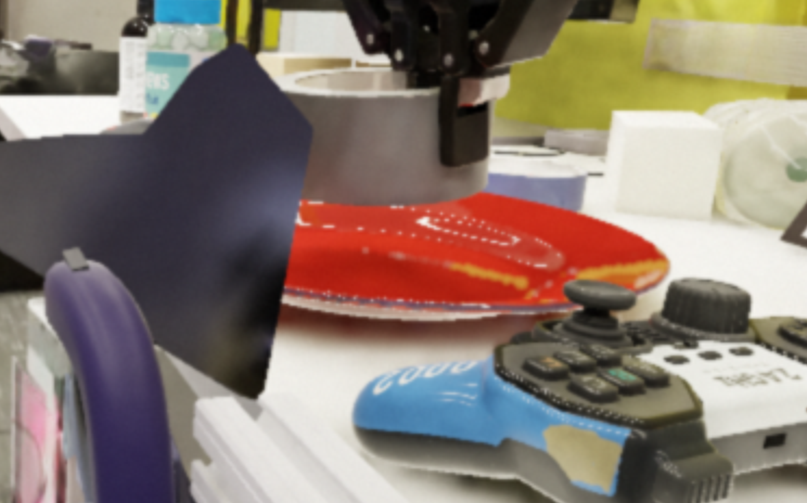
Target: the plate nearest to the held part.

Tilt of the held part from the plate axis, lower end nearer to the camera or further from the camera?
Further

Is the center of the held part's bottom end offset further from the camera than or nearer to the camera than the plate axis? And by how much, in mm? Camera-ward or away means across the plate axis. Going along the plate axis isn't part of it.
Can't tell exactly from this view: probably between 13.0 mm nearer and 8.0 mm further. I'd look again from closer, or from another side.

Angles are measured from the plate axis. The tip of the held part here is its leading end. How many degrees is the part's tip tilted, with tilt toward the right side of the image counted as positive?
4°

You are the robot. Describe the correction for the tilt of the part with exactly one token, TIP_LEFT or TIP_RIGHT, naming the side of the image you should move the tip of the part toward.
TIP_LEFT

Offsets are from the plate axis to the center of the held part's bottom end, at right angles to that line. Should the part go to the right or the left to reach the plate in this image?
The right

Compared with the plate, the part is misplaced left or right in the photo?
Left

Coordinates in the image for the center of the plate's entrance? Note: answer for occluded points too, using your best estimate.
(373, 224)

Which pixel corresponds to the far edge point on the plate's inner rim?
(377, 181)

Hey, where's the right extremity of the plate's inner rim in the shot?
(653, 247)

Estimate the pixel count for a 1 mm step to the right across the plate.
2.1

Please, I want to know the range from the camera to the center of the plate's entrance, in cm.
47.1 cm

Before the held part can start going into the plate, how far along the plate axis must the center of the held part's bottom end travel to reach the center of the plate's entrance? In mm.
23.7 mm

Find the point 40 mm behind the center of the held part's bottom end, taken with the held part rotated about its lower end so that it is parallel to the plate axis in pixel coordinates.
(381, 94)
